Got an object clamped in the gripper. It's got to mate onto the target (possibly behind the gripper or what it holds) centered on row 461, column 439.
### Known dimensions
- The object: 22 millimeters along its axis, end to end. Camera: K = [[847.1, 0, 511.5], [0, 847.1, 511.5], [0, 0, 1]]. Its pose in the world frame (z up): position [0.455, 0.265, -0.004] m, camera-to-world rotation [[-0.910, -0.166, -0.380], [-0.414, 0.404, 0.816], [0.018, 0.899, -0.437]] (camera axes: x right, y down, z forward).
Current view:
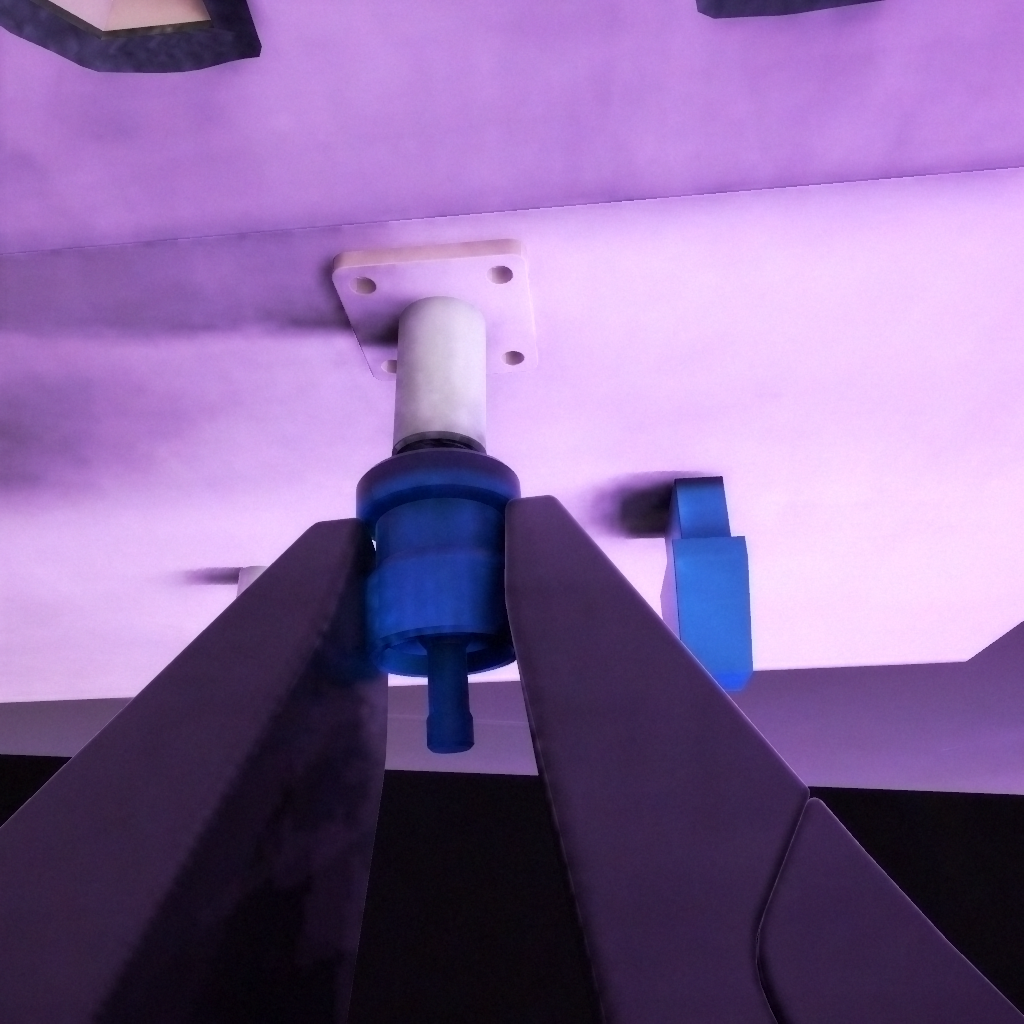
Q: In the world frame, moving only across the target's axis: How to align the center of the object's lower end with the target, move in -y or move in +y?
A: +y

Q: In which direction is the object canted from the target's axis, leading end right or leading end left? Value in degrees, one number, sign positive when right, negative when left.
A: -3

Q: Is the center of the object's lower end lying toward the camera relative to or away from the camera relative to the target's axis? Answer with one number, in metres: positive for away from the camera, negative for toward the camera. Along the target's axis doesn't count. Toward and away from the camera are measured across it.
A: -0.0018

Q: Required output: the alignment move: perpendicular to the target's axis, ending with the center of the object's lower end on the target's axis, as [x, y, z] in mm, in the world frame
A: [-0.6, 1.7, 0.0]

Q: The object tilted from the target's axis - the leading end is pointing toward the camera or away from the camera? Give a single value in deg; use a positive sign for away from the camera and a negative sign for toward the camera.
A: 0

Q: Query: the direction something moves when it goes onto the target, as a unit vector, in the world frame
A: [0.00, 0.00, -1.00]

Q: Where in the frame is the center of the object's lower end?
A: (438, 486)

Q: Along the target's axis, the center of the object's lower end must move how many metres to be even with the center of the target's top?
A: 0.0035 m

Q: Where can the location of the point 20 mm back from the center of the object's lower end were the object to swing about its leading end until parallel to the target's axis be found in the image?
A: (433, 725)

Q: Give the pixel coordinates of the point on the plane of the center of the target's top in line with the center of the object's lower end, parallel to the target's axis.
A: (439, 450)
